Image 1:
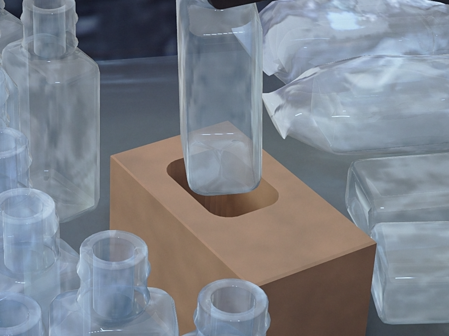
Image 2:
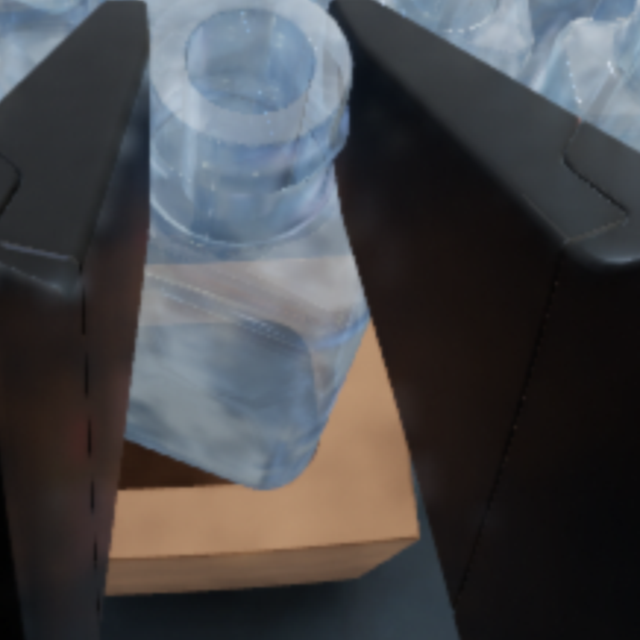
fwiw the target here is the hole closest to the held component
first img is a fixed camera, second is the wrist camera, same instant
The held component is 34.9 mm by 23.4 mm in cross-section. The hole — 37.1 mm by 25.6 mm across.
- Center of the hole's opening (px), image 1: (222, 182)
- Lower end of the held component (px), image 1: (220, 166)
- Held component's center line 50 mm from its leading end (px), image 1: (218, 31)
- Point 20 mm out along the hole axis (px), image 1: (225, 129)
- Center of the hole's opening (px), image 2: (192, 403)
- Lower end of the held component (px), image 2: (206, 394)
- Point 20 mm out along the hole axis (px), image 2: (202, 364)
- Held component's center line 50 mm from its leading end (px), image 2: (228, 232)
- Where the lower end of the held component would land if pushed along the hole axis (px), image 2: (203, 404)
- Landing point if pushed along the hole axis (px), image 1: (219, 179)
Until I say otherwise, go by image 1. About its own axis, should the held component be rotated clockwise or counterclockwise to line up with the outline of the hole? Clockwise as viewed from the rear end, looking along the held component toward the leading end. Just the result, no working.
Counterclockwise
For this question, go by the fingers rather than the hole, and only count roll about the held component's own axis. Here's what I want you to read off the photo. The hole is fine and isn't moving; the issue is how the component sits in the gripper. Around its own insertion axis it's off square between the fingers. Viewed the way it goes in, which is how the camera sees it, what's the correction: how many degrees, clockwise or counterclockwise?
25.3 degrees counterclockwise
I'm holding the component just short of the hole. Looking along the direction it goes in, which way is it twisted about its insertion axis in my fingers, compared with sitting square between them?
Clockwise
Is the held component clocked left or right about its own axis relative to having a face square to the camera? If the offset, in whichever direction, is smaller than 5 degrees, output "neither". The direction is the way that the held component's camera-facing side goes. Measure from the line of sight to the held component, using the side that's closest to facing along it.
Right
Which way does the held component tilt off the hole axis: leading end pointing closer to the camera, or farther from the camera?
Farther
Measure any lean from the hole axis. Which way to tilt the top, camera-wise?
Away from the camera.
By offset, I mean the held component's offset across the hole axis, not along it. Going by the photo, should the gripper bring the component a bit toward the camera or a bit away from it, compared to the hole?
A bit toward the camera, 1 mm.
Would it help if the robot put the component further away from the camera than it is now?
No
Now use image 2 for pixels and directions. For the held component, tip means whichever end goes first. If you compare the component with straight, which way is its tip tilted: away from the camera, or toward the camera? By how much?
Toward the camera, 4.1 degrees
